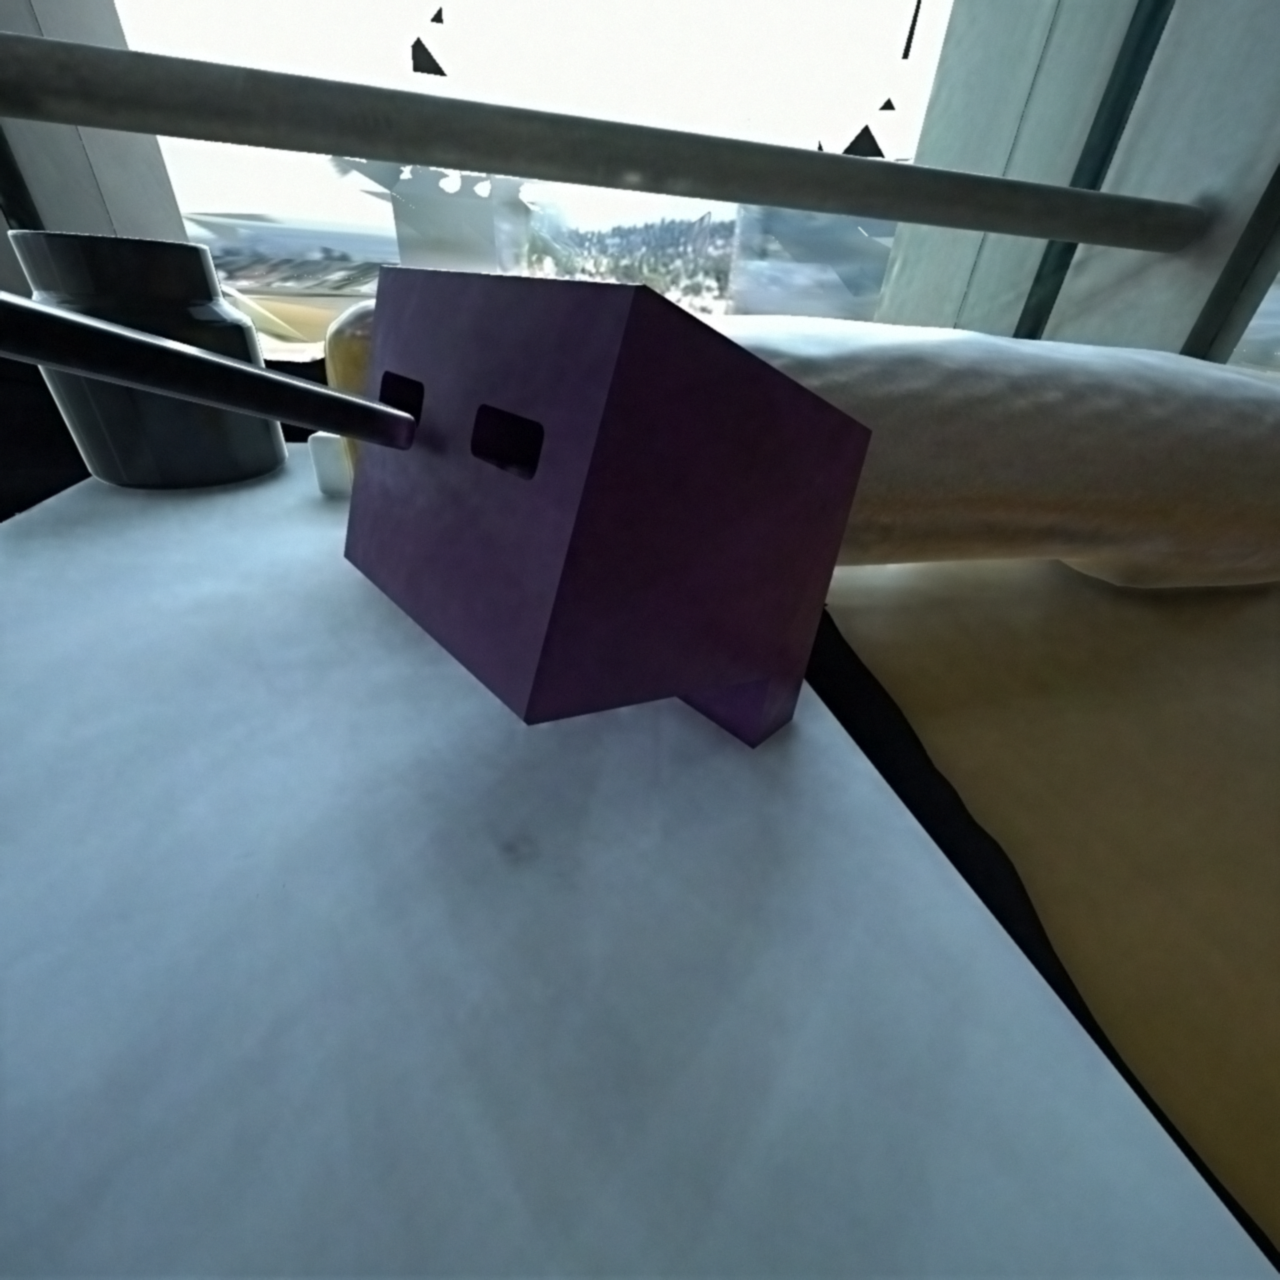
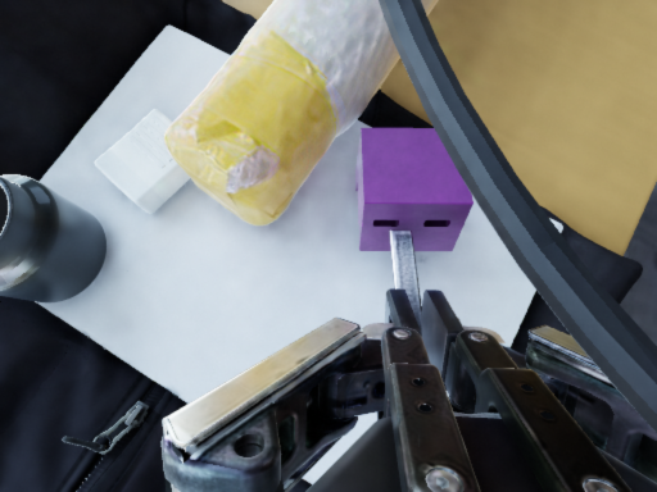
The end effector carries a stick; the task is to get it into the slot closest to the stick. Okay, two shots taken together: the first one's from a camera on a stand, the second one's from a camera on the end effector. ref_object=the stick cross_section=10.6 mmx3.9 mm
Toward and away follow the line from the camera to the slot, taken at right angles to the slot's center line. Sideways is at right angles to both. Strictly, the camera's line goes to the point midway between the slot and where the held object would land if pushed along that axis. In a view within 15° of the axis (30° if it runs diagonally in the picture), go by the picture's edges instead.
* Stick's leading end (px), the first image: [397, 426]
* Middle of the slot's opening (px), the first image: [400, 398]
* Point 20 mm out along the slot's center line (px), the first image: [196, 342]
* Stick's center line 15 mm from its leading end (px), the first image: [239, 385]
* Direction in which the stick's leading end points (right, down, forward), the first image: [0.66, -0.03, 0.75]
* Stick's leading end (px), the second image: [400, 231]
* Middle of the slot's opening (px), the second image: [386, 223]
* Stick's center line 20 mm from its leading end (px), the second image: [404, 267]
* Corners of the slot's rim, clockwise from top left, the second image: [373, 219], [399, 219], [398, 226], [372, 226]
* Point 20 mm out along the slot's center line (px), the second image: [388, 259]
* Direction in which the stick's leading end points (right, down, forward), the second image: [0.01, -0.82, 0.57]
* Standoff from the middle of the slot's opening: 2.9 mm
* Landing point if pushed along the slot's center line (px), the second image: [399, 226]
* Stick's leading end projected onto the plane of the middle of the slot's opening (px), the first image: [421, 432]

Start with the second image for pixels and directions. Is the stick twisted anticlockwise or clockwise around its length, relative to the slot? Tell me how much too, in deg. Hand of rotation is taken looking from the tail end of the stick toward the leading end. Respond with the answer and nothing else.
0°

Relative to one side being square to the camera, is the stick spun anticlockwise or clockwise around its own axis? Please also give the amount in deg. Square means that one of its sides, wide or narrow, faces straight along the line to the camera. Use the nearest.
11° clockwise

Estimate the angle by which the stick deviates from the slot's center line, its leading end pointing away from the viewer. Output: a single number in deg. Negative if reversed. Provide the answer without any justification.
1

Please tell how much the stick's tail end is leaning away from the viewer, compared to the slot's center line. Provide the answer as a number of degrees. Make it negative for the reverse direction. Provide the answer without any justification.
-1

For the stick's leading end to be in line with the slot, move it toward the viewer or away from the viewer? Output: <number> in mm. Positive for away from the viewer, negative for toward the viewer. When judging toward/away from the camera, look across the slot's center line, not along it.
-3.8

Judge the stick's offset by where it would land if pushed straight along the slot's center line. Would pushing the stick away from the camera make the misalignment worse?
Yes
